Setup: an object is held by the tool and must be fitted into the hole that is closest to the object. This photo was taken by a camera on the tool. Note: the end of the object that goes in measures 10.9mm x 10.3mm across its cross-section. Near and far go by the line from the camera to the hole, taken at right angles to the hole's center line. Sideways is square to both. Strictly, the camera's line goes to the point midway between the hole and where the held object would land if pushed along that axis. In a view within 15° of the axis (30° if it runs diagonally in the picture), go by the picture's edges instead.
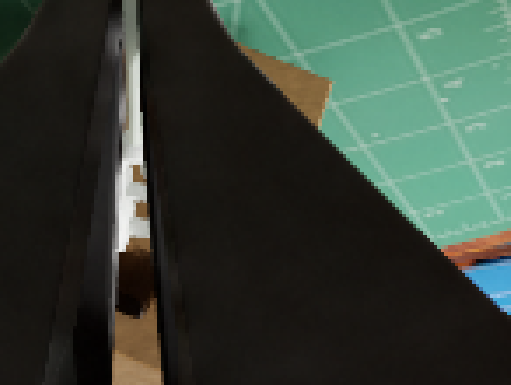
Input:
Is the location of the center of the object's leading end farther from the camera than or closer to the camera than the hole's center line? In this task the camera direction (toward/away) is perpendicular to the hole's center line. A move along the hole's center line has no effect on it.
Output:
Farther

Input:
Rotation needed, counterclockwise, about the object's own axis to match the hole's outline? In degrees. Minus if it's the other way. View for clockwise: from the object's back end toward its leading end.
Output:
-10.6

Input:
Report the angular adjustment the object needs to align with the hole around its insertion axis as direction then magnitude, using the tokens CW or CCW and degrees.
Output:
CW 10.6

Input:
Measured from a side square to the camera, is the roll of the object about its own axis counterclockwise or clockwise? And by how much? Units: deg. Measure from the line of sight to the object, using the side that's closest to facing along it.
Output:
Clockwise, 18.0°

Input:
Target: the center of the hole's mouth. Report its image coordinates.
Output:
(124, 276)

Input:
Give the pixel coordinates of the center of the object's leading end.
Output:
(146, 238)

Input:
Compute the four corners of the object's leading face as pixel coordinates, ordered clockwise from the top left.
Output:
(123, 215), (179, 223), (171, 263), (113, 254)

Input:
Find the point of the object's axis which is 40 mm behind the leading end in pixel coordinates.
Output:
(130, 115)

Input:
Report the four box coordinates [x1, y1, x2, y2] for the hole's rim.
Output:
[75, 231, 171, 321]

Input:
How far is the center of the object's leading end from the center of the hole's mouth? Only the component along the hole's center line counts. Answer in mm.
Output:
5.1 mm

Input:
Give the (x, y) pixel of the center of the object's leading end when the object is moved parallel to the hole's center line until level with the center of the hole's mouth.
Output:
(141, 249)

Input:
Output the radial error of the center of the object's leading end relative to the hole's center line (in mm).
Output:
6.4 mm
